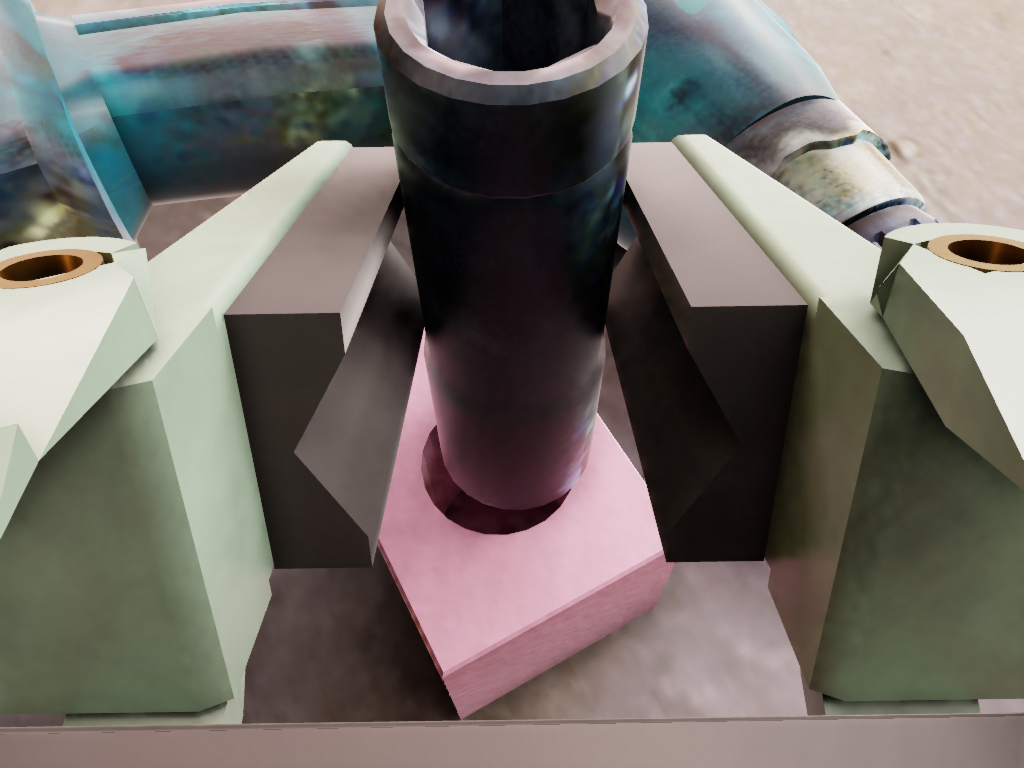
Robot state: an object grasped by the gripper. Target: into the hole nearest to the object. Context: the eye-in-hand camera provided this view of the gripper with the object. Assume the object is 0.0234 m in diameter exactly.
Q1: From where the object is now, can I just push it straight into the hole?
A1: No. Shift the object 2.8 mm left and 2.1 mm toward the camera. Then guide it straight in.
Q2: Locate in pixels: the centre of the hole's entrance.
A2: (498, 461)
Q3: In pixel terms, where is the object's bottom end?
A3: (515, 444)
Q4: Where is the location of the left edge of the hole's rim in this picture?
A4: (420, 465)
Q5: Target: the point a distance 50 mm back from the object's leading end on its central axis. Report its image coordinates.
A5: (513, 222)
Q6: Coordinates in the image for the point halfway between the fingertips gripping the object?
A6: (513, 235)
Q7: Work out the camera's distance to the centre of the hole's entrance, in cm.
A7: 12.8 cm
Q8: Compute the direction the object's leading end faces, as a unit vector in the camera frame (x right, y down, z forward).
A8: [0.01, 0.54, 0.84]
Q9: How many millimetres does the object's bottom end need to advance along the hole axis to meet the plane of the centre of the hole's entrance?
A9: 1.2 mm
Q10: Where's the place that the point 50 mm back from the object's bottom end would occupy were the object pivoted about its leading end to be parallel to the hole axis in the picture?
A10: (509, 230)
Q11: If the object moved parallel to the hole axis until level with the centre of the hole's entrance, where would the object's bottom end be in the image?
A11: (516, 448)
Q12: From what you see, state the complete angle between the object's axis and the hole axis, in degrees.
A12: 1°
